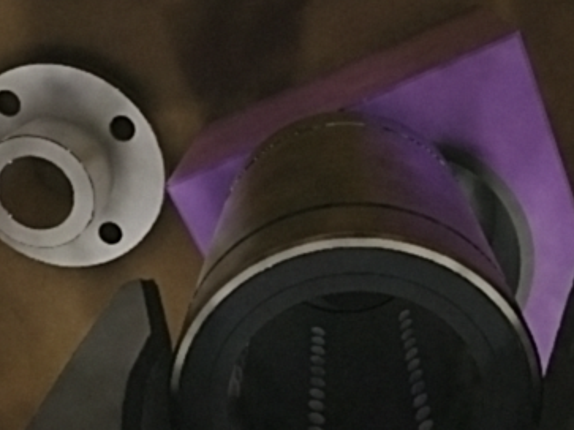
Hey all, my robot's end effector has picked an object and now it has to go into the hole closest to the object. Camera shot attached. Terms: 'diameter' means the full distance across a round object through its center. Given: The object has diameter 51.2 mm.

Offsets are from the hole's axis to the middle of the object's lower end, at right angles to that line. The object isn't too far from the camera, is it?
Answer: No, it isn't.

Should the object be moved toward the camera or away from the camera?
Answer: away from the camera

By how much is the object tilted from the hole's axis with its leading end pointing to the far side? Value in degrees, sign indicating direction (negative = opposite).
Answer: -0.1

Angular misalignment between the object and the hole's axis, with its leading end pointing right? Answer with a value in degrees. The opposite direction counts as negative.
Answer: -0.8

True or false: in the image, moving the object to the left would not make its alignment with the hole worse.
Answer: False
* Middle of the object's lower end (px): (345, 232)
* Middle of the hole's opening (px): (397, 272)
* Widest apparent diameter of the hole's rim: 247 px
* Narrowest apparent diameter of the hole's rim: 226 px
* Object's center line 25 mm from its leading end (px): (347, 279)
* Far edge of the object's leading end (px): (356, 339)
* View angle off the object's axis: 20.2 degrees
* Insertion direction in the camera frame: [0.00, -0.44, 0.90]
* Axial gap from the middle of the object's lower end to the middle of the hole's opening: 2 mm
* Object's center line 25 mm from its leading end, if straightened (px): (346, 279)
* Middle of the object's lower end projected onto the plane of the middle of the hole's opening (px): (345, 228)
